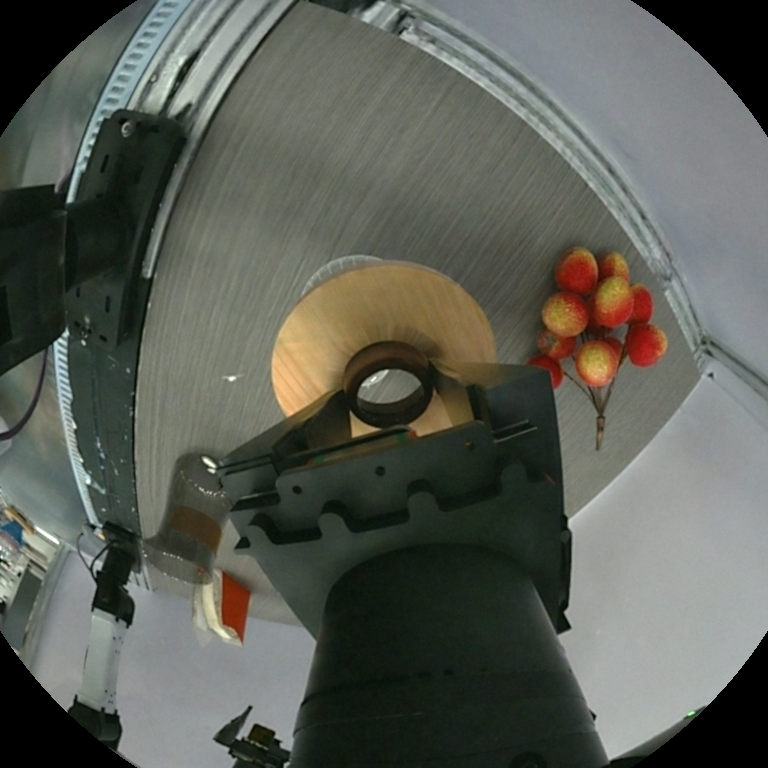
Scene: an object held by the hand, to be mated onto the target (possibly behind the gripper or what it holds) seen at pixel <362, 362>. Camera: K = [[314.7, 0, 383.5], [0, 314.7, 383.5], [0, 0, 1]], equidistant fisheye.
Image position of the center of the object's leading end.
x=385, y=368

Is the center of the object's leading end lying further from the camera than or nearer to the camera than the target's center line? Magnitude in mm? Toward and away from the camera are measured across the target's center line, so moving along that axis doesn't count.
Further, 1.6 mm

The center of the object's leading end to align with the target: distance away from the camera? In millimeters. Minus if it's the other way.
-1.6

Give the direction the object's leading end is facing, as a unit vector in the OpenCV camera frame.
[-0.10, -0.56, 0.82]

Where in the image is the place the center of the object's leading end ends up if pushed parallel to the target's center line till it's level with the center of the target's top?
x=383, y=361

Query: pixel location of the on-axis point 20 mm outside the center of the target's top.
x=363, y=380

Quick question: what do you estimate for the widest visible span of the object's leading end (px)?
213 px

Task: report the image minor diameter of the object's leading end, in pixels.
185 px

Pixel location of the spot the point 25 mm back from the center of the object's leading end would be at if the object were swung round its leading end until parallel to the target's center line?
x=390, y=394

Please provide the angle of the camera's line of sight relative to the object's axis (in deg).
32 degrees

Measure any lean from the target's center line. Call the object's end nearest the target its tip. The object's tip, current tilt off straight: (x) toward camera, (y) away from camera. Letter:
x

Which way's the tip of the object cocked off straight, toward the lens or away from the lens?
Toward

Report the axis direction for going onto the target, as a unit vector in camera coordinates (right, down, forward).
[-0.10, -0.53, 0.84]

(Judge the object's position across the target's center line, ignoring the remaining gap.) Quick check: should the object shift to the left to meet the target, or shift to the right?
It should shift to the left.
